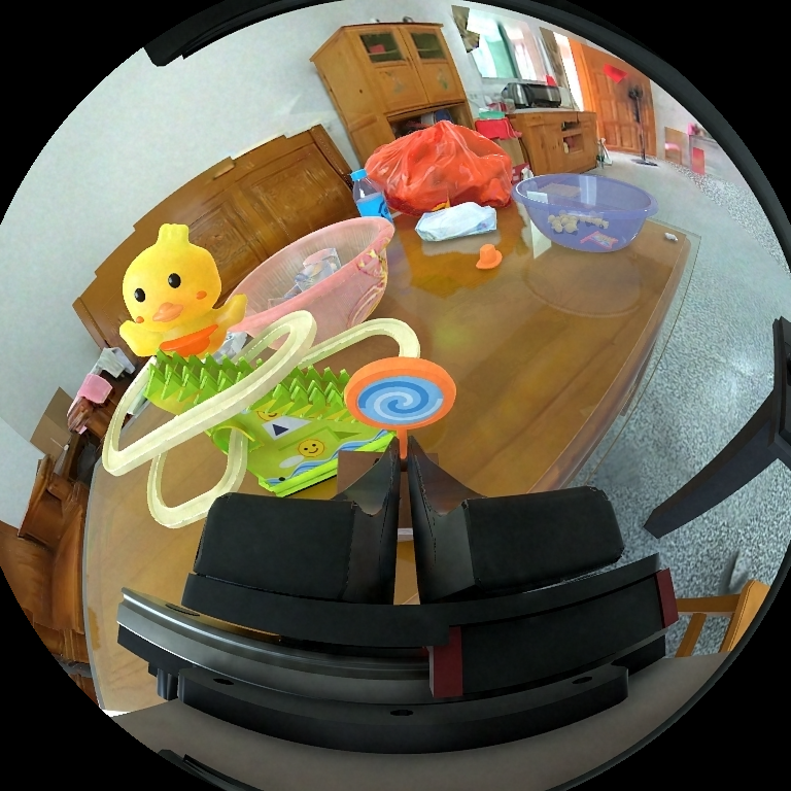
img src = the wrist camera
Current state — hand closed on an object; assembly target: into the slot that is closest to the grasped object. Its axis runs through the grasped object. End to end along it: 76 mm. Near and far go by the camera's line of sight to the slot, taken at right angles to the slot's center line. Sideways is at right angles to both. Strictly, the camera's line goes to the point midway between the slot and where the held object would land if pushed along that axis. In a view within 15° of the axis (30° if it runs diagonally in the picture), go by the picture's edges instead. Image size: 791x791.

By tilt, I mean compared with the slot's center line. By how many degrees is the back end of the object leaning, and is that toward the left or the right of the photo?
12°, toward the left.
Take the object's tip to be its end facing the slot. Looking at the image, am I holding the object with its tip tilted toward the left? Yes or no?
No
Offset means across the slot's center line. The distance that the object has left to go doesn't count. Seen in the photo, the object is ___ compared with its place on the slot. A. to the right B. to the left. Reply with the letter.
A
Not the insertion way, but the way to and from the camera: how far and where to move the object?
5.6 mm closer to the camera
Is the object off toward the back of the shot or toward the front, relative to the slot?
Toward the back
